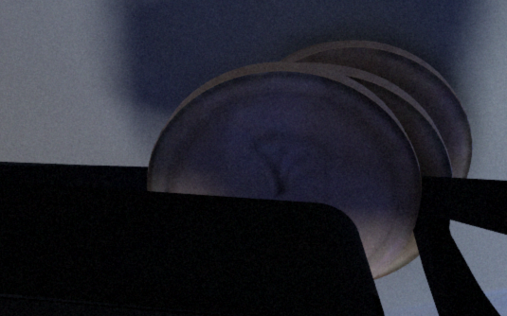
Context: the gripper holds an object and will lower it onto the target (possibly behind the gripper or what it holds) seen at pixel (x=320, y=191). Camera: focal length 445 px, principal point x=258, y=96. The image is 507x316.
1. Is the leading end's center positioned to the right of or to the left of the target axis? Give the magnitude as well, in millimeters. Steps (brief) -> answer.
Leading end at x=281, y=184, target at x=320, y=191
Gap along the axis ≈ 4.4 mm
Pushed straight on, it lands at x=283, y=176
Its miss has a component of 38.5 px to the left
Scale that way ≈ 3.21 px/mm
Offset = 38.5 / 3.21 = 12.0 mm
Answer: 12.0 mm left
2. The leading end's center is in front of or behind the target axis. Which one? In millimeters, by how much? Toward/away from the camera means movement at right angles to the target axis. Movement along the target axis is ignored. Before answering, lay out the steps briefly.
Leading end at x=281, y=184, target at x=320, y=191
Gap along the axis ≈ 4.4 mm
Pushed straight on, it lands at x=283, y=176
Its miss has a component of 9.2 px toward the viewer
Scale that way ≈ 2.69 px/mm
Offset = 9.2 / 2.69 = 3.4 mm
Answer: 3.4 mm in front
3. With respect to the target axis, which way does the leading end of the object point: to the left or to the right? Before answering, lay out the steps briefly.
Leading end at x=281, y=184
10 mm back along its center line: x=281, y=203
If it were straight, that would be at x=278, y=204
The difference has a component of 3.1 px to the right
At about 3.52 px/mm, that's 3.1 / 3.52 = 0.9 mm
Its tail end leans asin(0.9 / 10) = 5° that way, so its leading end points to the left
Answer: left
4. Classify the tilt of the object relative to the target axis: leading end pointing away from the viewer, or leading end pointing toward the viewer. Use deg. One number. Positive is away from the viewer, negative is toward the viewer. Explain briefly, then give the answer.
Leading end at x=281, y=184
10 mm back along its center line: x=281, y=203
If it were straight, that would be at x=278, y=204
The difference has a component of 0.8 px toward the viewer
At about 2.9 px/mm, that's 0.8 / 2.9 = 0.3 mm
Its tail end leans asin(0.3 / 10) = 2° that way, so its leading end points away from the viewer
Answer: 2
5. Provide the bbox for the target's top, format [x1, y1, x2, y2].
[198, 73, 454, 287]
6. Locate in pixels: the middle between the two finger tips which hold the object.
x=281, y=192
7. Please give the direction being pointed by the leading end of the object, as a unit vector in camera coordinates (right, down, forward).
[0.07, -0.36, 0.93]
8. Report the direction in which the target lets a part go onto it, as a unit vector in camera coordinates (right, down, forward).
[0.16, -0.38, 0.91]
